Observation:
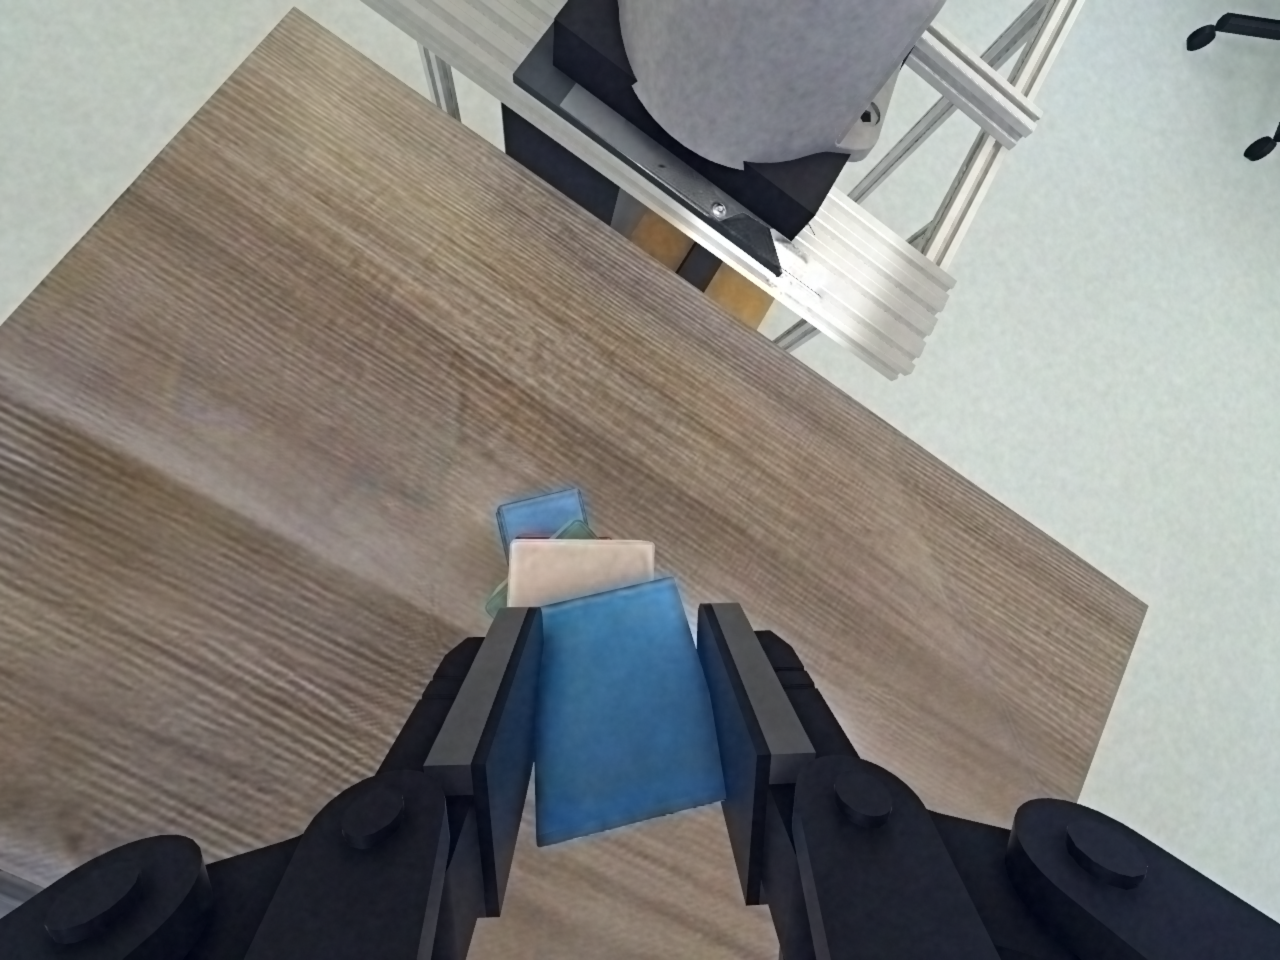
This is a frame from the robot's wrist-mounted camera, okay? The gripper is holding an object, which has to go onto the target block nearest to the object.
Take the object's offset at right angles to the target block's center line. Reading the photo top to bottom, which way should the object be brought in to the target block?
Toward the top
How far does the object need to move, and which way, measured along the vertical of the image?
9.3 mm toward the top
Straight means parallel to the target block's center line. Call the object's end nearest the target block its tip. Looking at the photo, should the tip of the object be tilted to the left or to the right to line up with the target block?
To the left.
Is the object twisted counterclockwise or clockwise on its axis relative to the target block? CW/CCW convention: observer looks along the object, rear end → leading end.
counterclockwise
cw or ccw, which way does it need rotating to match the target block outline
cw
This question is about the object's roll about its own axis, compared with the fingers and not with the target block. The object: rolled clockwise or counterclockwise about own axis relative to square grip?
counterclockwise
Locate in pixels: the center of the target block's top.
[582, 611]
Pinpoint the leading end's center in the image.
[618, 661]
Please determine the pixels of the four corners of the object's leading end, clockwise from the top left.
[531, 607], [674, 575], [705, 714], [560, 750]
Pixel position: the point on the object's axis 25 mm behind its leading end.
[618, 710]
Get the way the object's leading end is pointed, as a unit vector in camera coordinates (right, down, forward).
[-0.05, 0.07, 1.00]
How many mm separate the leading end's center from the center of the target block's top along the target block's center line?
Unclear from nearly end-on: about 2 to 13 mm. A look from the side would help.
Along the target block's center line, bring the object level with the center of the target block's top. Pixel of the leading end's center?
[615, 655]
